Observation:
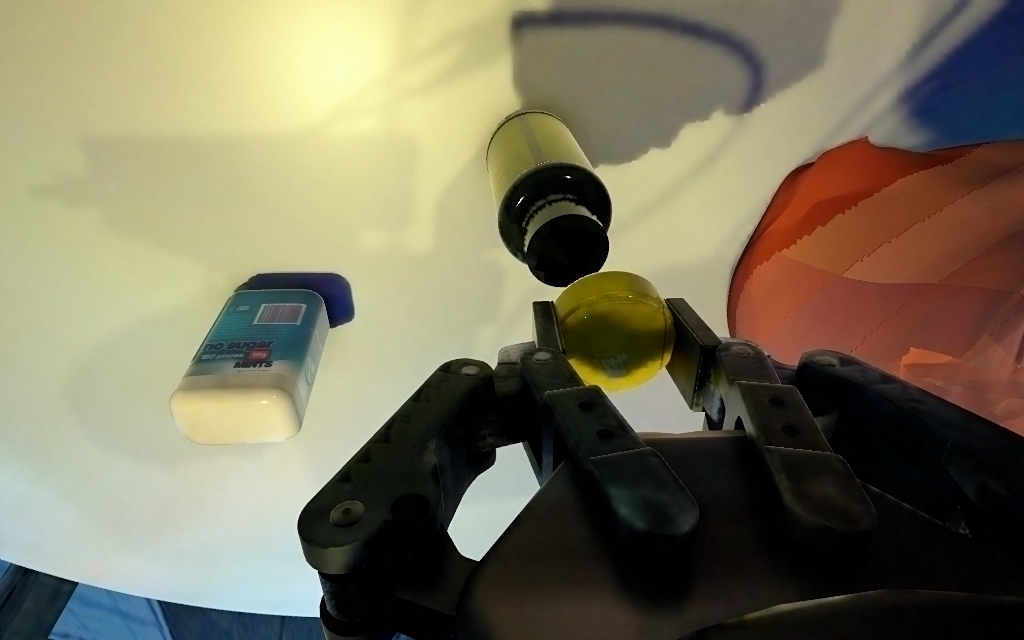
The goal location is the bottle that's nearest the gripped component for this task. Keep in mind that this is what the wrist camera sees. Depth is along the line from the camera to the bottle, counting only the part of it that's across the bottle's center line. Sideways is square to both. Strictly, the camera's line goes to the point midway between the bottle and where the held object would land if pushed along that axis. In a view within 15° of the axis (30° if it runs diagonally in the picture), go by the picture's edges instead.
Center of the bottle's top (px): (567, 252)
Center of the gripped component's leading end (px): (605, 318)
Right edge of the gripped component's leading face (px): (662, 299)
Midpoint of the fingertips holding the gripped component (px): (604, 325)
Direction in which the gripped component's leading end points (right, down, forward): [-0.03, -0.64, 0.77]
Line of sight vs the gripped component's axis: 41 degrees
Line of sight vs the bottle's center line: 33 degrees
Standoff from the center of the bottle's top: 33 mm
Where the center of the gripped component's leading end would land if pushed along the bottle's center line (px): (584, 267)
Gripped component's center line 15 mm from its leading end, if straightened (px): (617, 346)
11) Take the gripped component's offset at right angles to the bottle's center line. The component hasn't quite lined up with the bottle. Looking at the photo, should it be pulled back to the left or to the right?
It should be pulled back to the left.
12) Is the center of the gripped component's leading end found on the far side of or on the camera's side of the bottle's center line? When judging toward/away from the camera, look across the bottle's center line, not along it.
Far side
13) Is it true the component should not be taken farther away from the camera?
Yes
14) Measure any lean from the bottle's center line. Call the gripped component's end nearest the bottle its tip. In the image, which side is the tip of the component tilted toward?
Right
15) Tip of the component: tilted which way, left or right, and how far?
4° to the right
